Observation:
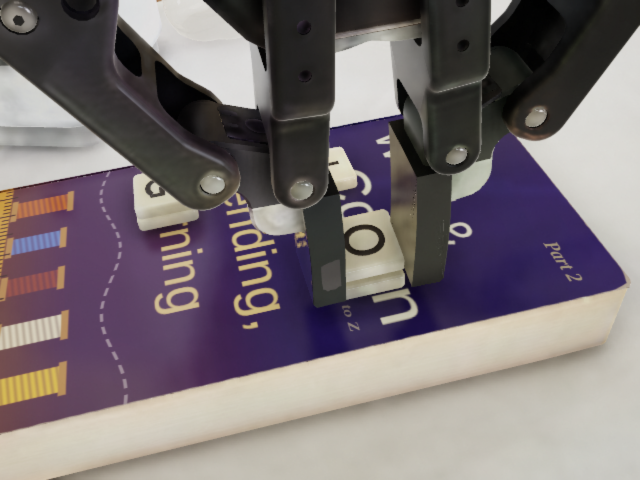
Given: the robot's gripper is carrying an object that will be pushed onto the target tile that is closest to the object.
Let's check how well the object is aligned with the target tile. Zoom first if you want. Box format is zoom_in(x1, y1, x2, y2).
zoom_in(300, 180, 450, 330)
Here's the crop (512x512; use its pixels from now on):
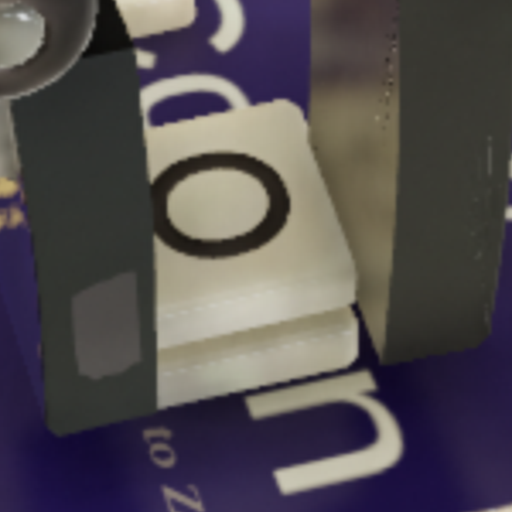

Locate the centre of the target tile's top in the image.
(217,273)

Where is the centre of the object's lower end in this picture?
(216,236)

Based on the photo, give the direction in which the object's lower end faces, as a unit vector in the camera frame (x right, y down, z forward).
[0.05, 0.61, 0.79]

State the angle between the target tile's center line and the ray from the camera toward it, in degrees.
45

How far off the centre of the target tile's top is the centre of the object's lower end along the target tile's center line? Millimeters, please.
6.2 mm

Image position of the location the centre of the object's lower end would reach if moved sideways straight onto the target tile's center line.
(215,220)

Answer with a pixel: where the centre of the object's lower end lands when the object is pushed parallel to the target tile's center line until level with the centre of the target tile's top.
(218,290)

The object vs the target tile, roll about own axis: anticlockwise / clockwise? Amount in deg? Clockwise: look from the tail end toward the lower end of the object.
0 degrees

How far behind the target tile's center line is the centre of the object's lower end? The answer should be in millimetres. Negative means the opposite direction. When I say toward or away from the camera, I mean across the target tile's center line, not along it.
-2.0

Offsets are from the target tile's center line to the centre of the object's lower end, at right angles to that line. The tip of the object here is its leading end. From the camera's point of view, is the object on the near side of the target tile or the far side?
The near side.

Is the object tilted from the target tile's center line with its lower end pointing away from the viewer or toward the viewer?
away
